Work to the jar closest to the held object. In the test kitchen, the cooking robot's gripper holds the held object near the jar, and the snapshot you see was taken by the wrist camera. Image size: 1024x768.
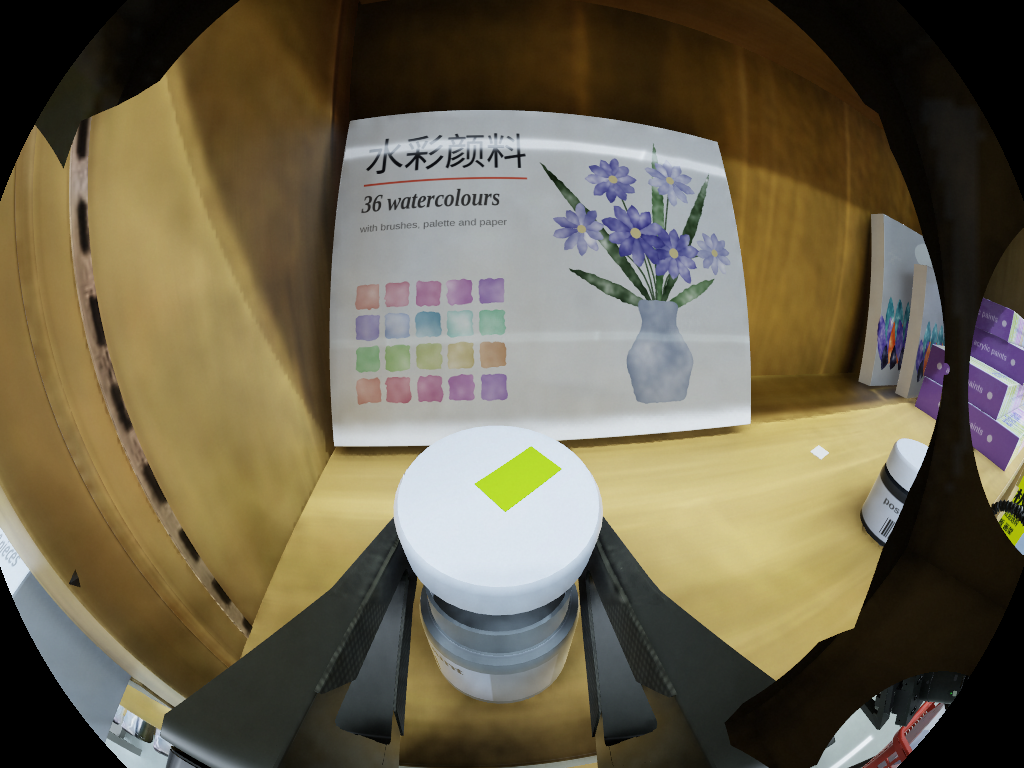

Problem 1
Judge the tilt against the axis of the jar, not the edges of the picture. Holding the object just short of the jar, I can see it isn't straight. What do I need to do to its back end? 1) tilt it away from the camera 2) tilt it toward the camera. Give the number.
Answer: 1

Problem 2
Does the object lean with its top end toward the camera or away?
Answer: toward

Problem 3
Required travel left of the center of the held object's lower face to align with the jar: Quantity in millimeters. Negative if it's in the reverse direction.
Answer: 0.2
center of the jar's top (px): [498, 571]
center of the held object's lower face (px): [498, 527]
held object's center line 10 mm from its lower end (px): [498, 504]
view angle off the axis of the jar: 38°
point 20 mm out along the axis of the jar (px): [496, 520]
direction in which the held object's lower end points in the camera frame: [-0.03, 0.81, 0.59]
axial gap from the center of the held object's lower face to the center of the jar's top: 17.0 mm
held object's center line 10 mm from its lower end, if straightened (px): [497, 497]
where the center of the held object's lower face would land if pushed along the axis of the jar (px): [499, 569]
